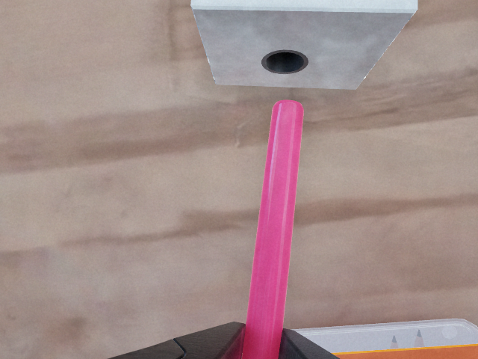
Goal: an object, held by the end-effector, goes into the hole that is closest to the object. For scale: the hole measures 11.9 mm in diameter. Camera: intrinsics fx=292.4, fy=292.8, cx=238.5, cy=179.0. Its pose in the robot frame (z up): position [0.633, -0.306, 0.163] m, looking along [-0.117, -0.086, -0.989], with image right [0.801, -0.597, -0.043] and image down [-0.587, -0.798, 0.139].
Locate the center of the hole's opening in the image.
x=284, y=62
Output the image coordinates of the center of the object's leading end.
x=288, y=105
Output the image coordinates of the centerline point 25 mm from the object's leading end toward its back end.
x=279, y=186
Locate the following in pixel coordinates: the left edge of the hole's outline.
x=265, y=63
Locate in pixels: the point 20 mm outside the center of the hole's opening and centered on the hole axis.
x=281, y=124
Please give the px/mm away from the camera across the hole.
1.7
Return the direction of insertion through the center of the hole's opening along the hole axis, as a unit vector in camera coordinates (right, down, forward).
[0.07, -0.99, 0.12]
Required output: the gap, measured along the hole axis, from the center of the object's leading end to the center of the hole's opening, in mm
14.1 mm
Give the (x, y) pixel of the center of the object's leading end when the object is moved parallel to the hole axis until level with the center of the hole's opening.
x=290, y=61
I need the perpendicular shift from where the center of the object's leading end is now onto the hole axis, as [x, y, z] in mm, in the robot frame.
[-1.5, 0.9, -1.0]
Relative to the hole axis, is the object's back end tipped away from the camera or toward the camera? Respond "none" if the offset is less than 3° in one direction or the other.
none
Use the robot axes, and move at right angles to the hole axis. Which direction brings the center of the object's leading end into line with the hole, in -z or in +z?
-z
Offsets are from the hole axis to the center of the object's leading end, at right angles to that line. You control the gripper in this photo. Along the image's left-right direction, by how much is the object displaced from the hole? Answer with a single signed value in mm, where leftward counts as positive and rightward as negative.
-1.9 mm
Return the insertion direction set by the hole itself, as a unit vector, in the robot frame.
[0.62, 0.74, -0.26]
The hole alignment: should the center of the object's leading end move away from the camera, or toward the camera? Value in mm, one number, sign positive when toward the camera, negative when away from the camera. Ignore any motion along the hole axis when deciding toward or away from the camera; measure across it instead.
-0.8
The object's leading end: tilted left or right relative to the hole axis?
right
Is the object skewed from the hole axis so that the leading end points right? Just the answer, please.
yes
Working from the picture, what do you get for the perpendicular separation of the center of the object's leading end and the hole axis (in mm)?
2.0 mm
